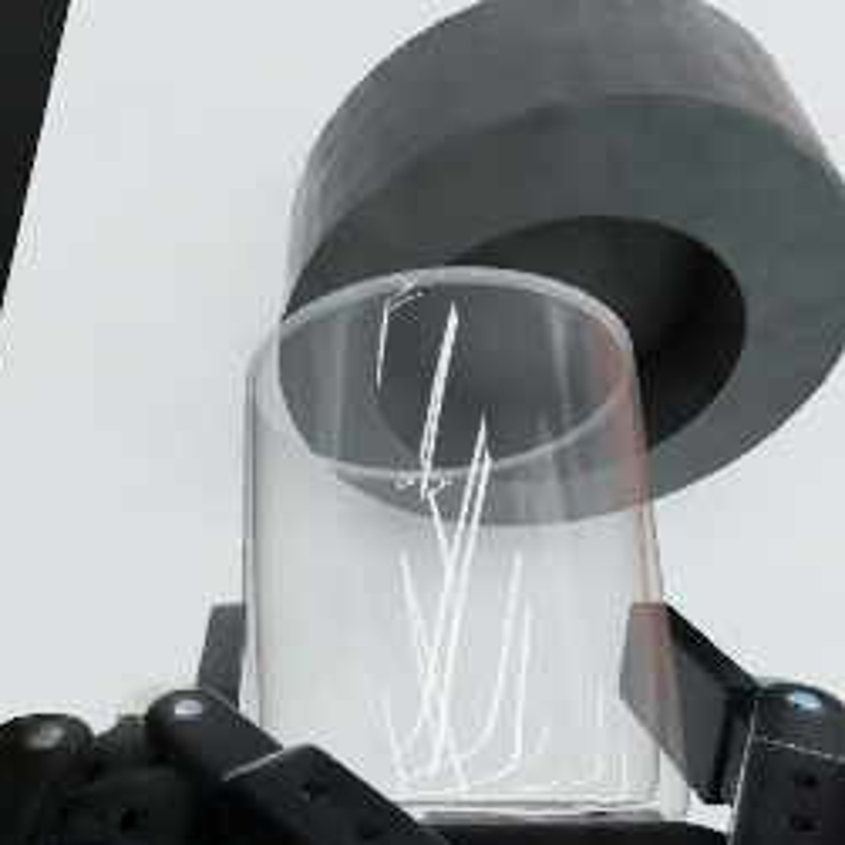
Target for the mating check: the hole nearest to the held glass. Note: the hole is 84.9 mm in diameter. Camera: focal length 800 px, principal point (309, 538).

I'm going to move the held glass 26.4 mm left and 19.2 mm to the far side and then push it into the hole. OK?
No. That move goes the wrong way. Tilt the held glass's rear end 2.1 degrees right and 13.0 degrees to the near side, pivoting on its leading end. Shift the held glass 26.4 mm right and 19.2 mm to the far side. Then push it straight in.
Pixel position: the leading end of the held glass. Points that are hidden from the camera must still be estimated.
(433, 390)
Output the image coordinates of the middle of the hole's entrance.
(551, 373)
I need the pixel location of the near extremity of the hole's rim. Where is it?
(543, 222)
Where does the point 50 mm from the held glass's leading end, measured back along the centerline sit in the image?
(445, 613)
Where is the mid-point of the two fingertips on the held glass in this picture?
(428, 625)
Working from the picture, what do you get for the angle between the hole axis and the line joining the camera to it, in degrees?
46.1 degrees
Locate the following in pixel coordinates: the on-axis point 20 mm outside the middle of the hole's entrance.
(562, 436)
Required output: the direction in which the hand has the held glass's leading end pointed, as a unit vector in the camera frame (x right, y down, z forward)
[0.01, -0.94, 0.35]
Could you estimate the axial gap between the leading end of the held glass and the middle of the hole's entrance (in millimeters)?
17.7 mm
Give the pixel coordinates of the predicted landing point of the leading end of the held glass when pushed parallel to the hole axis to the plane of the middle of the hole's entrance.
(429, 334)
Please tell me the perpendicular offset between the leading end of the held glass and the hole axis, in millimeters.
32.6 mm
